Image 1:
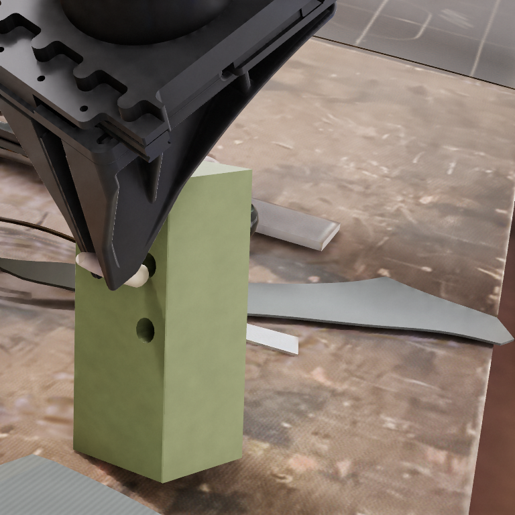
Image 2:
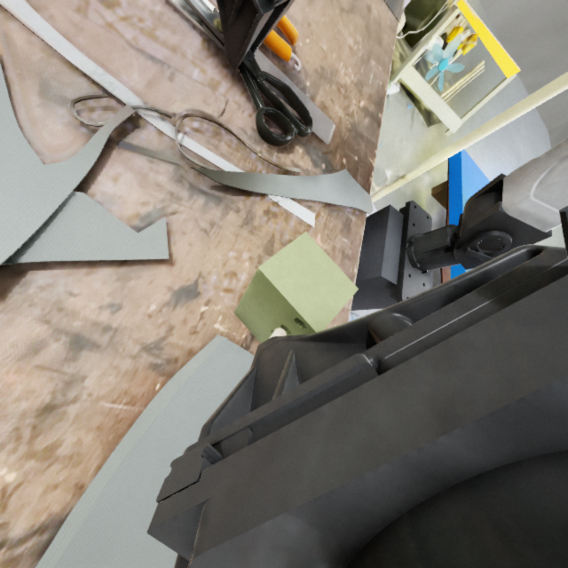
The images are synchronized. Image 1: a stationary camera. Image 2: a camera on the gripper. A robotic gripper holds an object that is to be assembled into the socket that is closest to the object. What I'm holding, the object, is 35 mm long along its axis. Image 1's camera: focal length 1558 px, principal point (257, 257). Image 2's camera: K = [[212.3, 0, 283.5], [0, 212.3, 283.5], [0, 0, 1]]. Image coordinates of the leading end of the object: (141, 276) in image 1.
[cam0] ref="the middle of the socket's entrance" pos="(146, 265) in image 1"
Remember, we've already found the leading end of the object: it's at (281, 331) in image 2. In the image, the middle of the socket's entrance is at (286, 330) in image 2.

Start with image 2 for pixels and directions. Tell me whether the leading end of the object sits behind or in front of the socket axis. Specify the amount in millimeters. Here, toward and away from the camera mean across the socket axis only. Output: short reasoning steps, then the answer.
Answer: Image 2: leading end at (281, 331), socket at (286, 330)
Image 1: leading end at (141, 276), socket at (146, 265)
Let g be the gap along the axis, d the offset away from image 2's camera, and s the offset to the right in image 2
s ≈ -1.5 mm
In image 2 it looks 2.6 mm out along the axis: 0.94 g + 0.35 d = 2.6
In image 1 it looks 3.5 mm across the axis (down is positive): 0.99 d + 0.16 s = 3.5
Solving: g = 1.4 mm, d = 3.8 mm
Final answer: behind, 3.8 mm

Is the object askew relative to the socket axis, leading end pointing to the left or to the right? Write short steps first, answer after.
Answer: Leading end at (281, 331)
10 mm back along its center line: (274, 341)
If it were straight, that would be at (271, 341)
The difference has a component of 2.5 px to the right
At about 1.56 px/mm, that's 2.5 / 1.56 = 1.6 mm
Its back end leans asin(1.6 / 10) = 9° that way, so its leading end points to the left
Final answer: left

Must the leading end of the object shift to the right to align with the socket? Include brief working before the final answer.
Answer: Leading end at (281, 331), socket at (286, 330)
Gap along the axis ≈ 1.4 mm
Pushed straight in, it lands at (283, 329)
Its miss has a component of 2.3 px to the left
Scale that way ≈ 1.51 px/mm
Offset = 2.3 / 1.51 = 1.5 mm
Final answer: yes

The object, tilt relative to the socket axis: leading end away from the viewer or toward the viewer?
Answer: away
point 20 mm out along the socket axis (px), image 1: (104, 273)
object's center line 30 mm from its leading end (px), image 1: (88, 260)
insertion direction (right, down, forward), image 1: [0.68, -0.13, 0.72]
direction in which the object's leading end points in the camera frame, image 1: [0.53, 0.19, 0.82]
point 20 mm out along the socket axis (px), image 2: (264, 352)
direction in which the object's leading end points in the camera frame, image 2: [0.43, -0.51, 0.75]
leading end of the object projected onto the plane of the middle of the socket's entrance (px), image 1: (144, 276)
